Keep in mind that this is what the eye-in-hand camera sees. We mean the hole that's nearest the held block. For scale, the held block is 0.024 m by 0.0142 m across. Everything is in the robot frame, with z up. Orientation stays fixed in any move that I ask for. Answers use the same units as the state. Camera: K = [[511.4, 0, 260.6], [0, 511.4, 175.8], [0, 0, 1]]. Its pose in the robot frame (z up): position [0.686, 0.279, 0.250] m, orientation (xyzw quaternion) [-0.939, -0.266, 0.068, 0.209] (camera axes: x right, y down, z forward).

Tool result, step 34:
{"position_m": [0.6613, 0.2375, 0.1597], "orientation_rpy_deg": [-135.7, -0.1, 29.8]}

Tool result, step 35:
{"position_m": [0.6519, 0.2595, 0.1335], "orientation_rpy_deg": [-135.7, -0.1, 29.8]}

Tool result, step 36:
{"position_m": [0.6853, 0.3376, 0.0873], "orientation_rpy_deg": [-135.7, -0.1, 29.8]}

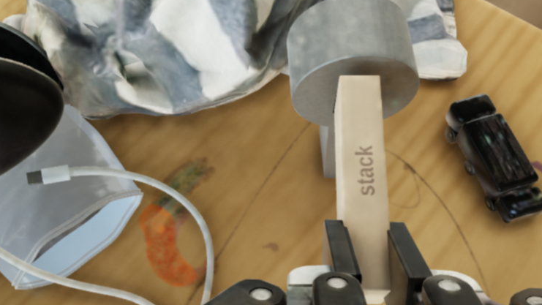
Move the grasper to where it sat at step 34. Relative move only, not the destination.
[-0.0240, -0.1001, 0.0724]

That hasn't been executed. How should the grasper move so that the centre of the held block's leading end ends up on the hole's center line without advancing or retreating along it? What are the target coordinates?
[0.6872, 0.3389, 0.0753]
